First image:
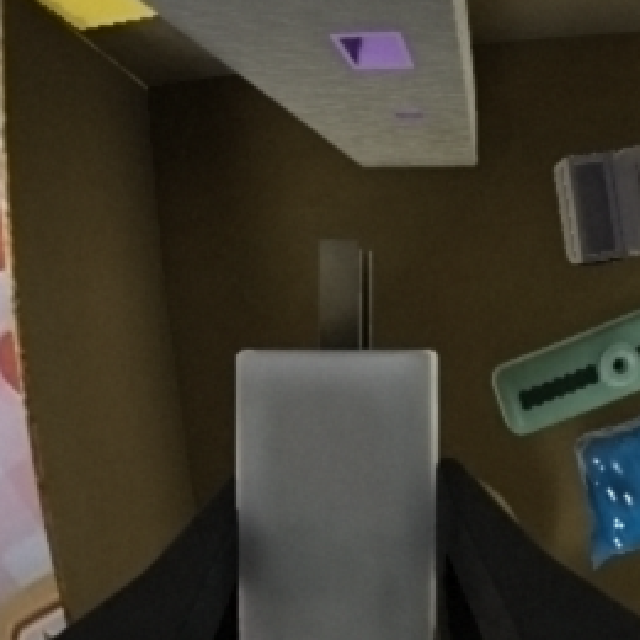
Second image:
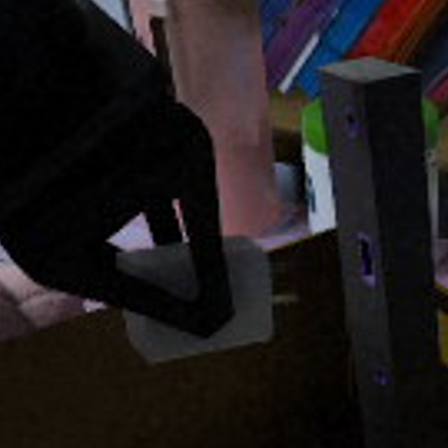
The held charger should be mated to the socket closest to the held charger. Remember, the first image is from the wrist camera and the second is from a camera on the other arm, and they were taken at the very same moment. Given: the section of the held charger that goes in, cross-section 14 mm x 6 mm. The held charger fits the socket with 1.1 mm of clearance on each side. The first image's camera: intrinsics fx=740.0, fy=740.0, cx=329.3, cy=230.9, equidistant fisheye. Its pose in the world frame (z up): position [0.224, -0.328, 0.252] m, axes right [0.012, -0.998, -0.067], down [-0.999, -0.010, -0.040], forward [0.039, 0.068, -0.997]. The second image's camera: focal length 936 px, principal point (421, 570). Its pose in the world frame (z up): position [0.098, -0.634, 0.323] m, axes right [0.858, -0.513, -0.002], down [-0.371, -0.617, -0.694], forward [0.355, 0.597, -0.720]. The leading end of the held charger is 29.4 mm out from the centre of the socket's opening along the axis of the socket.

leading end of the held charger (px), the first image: (346, 245)
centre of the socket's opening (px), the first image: (374, 52)
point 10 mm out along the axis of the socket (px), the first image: (374, 116)
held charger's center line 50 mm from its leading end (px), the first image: (346, 571)
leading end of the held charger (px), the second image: (295, 281)
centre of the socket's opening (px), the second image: (366, 260)
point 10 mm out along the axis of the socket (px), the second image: (344, 266)
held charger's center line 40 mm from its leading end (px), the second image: (197, 297)
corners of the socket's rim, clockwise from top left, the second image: (359, 236), (369, 242), (373, 283), (364, 277)
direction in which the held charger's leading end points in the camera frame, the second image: [0.84, -0.29, 0.46]
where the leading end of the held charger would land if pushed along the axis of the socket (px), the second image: (361, 261)
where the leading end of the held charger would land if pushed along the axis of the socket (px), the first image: (347, 56)

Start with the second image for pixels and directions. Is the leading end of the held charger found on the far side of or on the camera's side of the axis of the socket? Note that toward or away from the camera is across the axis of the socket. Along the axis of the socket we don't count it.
far side

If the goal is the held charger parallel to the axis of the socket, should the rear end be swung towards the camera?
no

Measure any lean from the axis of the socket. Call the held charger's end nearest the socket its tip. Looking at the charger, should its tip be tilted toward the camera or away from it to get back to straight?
toward

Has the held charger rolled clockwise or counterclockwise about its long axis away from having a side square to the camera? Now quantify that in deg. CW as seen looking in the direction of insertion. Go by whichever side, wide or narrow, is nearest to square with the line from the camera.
Hard to tell from this view: somewhere between 28° clockwise and 13° counterclockwise. A closer look or another angle would help.

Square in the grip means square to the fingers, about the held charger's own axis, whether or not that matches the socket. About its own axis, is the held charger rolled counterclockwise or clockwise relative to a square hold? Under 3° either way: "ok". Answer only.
counterclockwise

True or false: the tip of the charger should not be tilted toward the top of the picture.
False

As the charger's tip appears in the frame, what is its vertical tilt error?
Tip tilted down
